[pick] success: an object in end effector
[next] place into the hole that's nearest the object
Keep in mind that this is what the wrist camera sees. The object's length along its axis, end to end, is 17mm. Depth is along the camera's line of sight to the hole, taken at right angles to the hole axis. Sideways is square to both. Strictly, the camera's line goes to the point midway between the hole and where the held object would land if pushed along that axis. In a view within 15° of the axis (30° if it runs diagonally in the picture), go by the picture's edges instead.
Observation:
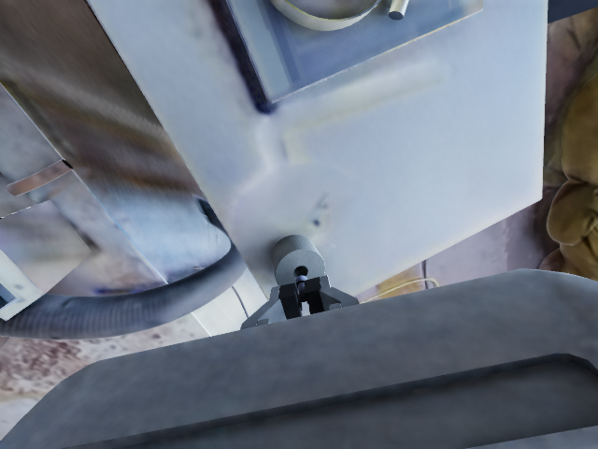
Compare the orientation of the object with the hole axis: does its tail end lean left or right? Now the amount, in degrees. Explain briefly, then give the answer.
Leading end at [301, 280]
10 mm back along its center line: [302, 291]
If it were straight, that would be at [305, 289]
The difference has a component of 3.6 px left
At about 1.66 px/mm, that's 3.6 / 1.66 = 2.2 mm
Its tail end leans asin(2.2 / 10) = 13° that way, so its leading end points right
Final answer: 13° left

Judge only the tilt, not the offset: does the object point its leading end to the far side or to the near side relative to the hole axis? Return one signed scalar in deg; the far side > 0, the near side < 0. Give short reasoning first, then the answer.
Leading end at [301, 280]
10 mm back along its center line: [302, 291]
If it were straight, that would be at [305, 289]
The difference has a component of 0.4 px to the far side
At about 1.34 px/mm, that's 0.4 / 1.34 = 0.3 mm
Its tail end leans asin(0.3 / 10) = 2° that way, so its leading end points to the near side
Final answer: -2
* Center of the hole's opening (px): [300, 272]
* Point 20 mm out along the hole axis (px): [309, 290]
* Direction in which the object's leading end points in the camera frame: [-0.04, -0.45, 0.89]
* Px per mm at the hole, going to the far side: 1.3
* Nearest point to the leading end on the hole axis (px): [302, 276]
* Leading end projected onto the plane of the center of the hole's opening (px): [300, 276]
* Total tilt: 13°
